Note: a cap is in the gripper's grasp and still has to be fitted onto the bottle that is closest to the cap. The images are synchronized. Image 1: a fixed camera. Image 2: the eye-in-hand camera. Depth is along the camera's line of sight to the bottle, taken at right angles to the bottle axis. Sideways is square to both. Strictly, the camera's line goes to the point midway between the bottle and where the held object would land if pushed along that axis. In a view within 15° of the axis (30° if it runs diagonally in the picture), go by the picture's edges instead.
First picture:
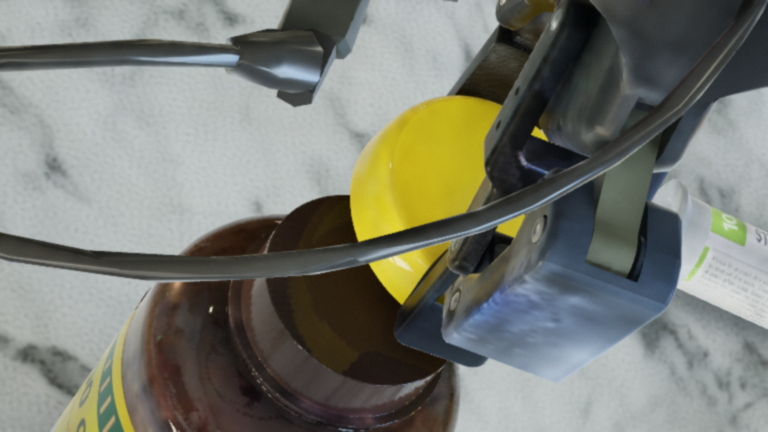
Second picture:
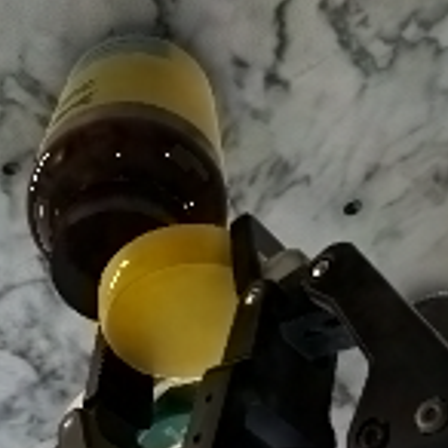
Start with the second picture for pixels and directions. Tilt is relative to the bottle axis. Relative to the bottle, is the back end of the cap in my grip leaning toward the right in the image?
Yes

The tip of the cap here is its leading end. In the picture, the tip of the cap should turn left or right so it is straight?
right

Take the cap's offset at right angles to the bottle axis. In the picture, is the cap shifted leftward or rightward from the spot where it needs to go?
It's shifted rightward.

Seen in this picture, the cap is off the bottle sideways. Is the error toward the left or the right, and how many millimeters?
Toward the right, 21.8 mm

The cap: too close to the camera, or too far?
Too close

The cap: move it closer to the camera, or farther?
Farther

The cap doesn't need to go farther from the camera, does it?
Yes, it does.

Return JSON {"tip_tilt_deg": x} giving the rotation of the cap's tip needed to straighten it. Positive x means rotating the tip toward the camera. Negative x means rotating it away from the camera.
{"tip_tilt_deg": -6}
